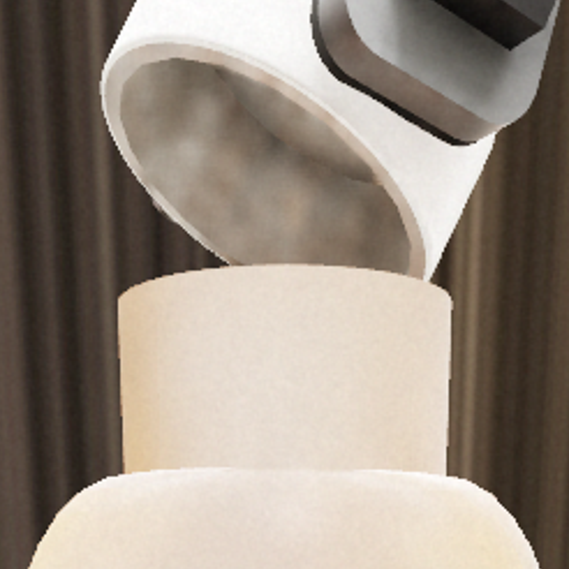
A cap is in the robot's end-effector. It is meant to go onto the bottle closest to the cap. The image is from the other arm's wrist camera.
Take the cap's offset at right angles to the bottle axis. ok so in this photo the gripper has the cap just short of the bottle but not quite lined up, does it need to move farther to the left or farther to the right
farther to the right
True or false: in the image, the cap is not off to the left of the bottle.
False
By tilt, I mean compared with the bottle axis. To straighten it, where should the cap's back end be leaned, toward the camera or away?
It should be leaned toward the camera.
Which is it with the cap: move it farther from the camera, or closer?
Move it closer to the camera, 5.4 mm.
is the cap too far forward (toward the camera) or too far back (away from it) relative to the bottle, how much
too far back, 5.4 mm
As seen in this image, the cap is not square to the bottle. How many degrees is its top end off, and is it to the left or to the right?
27 degrees, to the right
